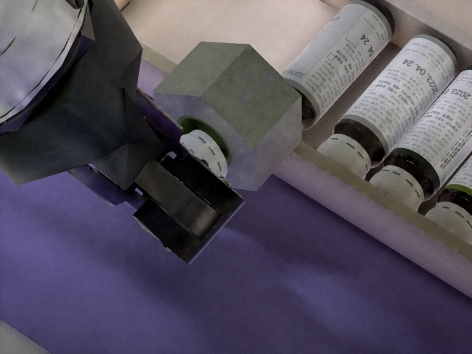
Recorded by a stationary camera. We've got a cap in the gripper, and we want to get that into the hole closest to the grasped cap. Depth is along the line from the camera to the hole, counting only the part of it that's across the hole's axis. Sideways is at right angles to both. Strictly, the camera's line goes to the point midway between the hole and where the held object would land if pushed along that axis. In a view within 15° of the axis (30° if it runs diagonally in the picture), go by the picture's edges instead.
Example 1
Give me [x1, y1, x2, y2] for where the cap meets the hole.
[170, 100, 300, 230]
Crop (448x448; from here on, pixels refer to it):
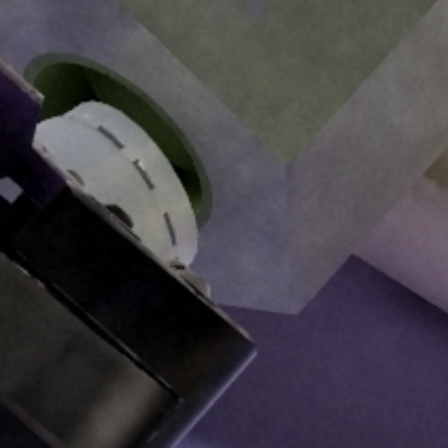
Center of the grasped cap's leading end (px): (135, 183)
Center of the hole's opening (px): (116, 143)
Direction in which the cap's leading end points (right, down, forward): [0.75, -0.51, 0.42]
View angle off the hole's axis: 62°
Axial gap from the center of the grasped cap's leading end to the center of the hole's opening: 4 mm
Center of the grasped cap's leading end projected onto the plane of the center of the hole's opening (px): (156, 160)
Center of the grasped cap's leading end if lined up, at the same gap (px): (95, 167)

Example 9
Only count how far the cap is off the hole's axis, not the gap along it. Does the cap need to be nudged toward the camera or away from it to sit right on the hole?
Away from it

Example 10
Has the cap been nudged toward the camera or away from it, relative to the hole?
Toward it

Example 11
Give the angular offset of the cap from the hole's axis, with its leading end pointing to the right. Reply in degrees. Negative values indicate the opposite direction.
+12

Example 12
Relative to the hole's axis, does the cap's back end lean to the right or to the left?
Left

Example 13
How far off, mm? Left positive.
-4 mm

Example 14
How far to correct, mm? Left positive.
4 mm
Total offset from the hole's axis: 6 mm
